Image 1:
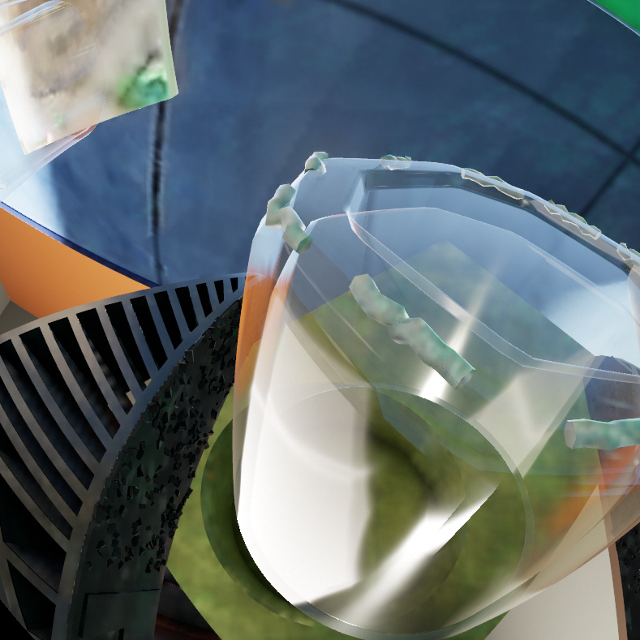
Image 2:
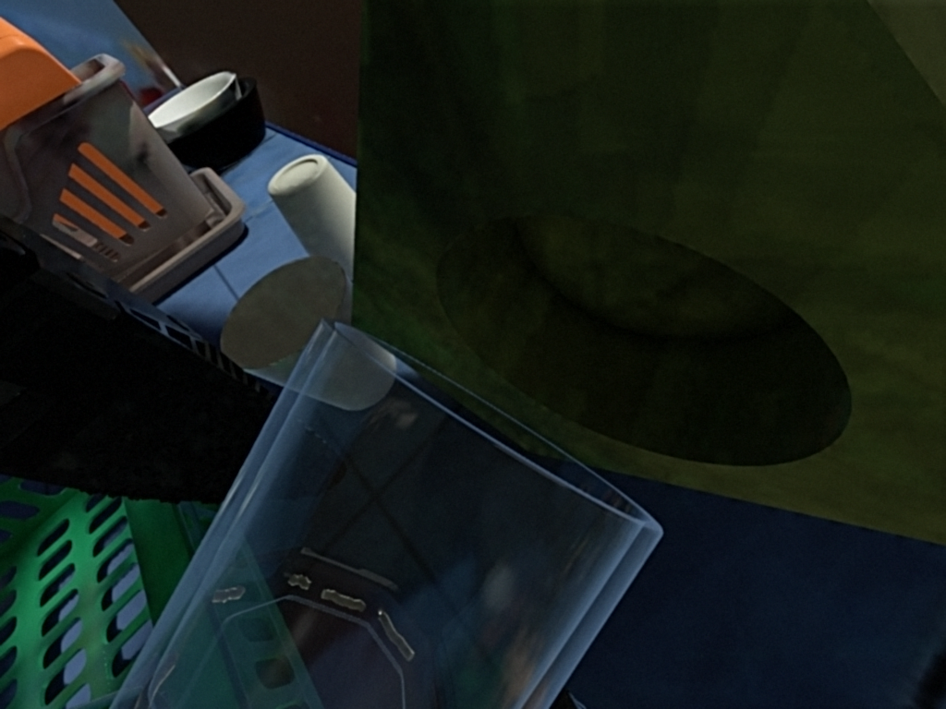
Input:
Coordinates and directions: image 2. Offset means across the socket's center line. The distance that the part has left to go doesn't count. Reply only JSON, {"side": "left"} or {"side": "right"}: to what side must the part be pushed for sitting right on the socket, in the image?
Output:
{"side": "right"}

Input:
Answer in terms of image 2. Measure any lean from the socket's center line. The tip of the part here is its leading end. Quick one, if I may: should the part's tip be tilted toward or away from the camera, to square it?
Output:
Away

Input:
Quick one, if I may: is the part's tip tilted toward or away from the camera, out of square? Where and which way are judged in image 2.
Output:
Toward

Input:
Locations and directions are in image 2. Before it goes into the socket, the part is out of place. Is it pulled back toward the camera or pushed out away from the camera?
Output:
Pushed out

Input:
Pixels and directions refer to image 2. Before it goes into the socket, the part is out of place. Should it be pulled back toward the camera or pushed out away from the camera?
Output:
Pulled back

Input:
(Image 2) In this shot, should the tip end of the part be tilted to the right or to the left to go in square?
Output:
It should be tilted to the left.

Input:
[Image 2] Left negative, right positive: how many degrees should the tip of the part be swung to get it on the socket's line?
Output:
-2°
